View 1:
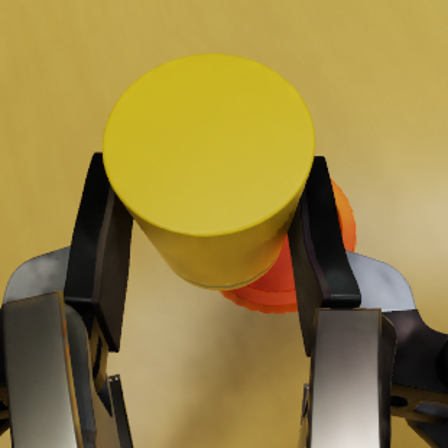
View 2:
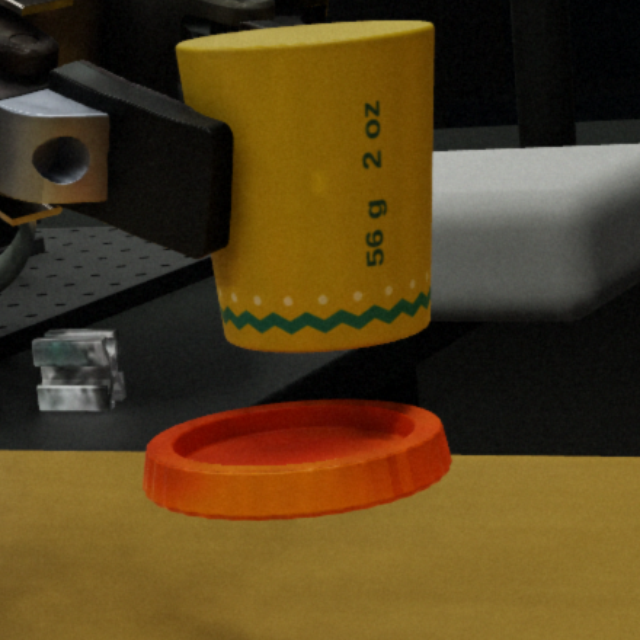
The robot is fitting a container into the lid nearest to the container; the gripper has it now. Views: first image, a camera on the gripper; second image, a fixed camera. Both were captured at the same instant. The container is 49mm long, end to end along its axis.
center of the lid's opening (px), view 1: (276, 227)
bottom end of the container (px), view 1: (220, 230)
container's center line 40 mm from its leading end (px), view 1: (210, 157)
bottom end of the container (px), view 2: (327, 329)
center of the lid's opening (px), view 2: (293, 433)
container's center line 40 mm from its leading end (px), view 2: (308, 89)
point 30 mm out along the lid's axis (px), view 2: (277, 249)
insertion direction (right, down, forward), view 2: [0.09, 0.97, 0.22]
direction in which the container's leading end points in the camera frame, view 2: [0.08, 0.97, 0.25]
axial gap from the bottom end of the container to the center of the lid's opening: 0.0137 m
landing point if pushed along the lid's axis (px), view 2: (334, 409)
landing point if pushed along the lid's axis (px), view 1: (223, 246)
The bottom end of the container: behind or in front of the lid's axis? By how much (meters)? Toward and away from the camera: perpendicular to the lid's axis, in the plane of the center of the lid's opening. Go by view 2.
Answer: behind, 0.0150 m
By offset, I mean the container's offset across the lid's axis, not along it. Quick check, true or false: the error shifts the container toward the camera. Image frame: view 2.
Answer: False
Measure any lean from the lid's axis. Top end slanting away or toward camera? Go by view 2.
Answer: toward
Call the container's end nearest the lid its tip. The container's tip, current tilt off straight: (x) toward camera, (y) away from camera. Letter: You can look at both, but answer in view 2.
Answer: y
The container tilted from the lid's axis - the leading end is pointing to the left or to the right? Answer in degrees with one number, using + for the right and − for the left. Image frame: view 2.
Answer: 0
